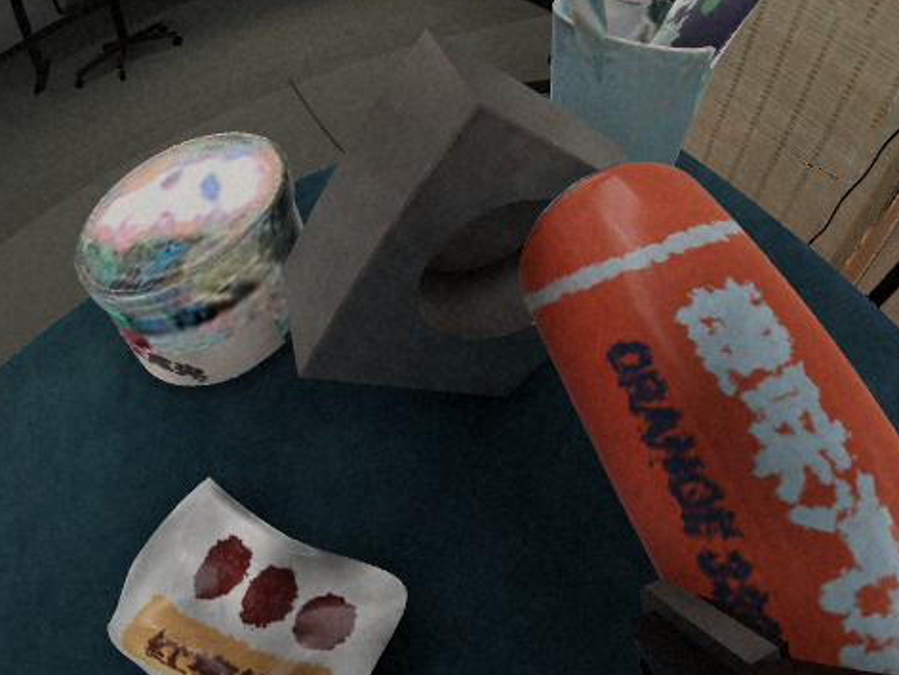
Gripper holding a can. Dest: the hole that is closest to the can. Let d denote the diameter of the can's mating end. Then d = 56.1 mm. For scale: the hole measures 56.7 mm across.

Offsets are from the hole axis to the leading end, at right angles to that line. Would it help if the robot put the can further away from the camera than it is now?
Yes
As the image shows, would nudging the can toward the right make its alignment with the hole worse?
Yes
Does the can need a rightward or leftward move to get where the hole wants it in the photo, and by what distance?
Leftward, 28.7 mm
